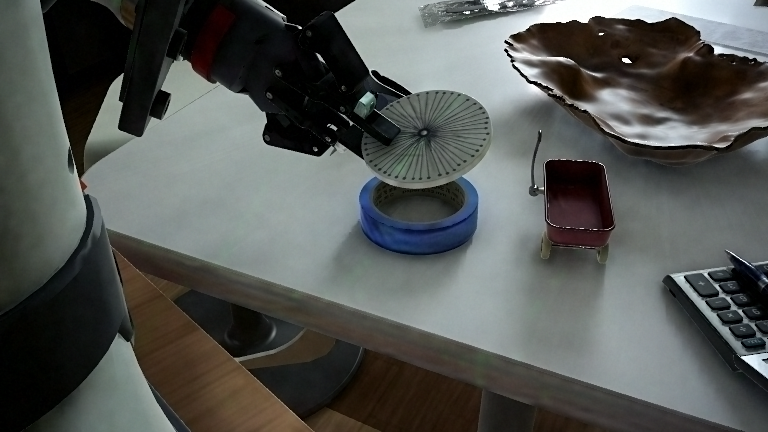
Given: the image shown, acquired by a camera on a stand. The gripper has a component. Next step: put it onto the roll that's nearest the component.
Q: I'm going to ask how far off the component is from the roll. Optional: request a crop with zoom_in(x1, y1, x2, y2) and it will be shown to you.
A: zoom_in(340, 50, 590, 300)
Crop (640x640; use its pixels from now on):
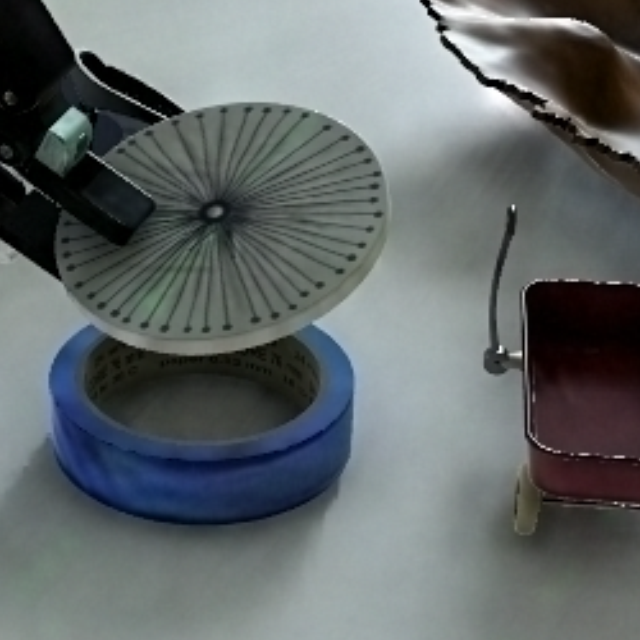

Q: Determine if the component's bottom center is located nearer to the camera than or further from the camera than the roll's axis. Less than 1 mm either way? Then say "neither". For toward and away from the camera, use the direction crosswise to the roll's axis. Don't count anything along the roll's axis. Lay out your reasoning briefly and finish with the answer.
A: Bottom at (223, 232), roll at (201, 373)
Gap along the axis ≈ 45.2 mm
Pushed straight on, it lands at (221, 356)
Its miss has a component of 16.8 px further from the camera
Scale that way ≈ 1.68 px/mm
Offset = 16.8 / 1.68 = 10.0 mm
So: further

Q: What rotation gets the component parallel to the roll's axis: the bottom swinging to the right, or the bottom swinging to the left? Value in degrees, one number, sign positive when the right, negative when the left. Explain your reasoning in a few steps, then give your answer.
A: Bottom at (223, 232)
10 mm back along its center line: (217, 208)
If it were straight, that would be at (223, 202)
The difference has a component of 6.4 px to the left
At about 3.3 px/mm, that's 6.4 / 3.3 = 1.9 mm
Its top leans asin(1.9 / 10) = 11° that way, so its bottom points to the right
So: -11

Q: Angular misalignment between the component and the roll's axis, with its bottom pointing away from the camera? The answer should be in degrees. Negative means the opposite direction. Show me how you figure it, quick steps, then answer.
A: Bottom at (223, 232)
10 mm back along its center line: (217, 208)
If it were straight, that would be at (223, 202)
The difference has a component of 4.0 px nearer to the camera
At about 1.53 px/mm, that's 4.0 / 1.53 = 2.6 mm
Its top leans asin(2.6 / 10) = 15° that way, so its bottom points further from the camera
So: 15

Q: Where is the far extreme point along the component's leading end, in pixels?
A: (214, 123)

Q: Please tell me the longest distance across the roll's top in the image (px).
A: 305

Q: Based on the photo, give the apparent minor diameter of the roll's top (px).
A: 163

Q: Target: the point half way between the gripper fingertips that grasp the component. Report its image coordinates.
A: (123, 252)

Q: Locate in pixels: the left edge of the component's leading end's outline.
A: (61, 255)

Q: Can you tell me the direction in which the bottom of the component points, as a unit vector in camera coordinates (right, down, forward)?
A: [0.23, 0.63, 0.74]
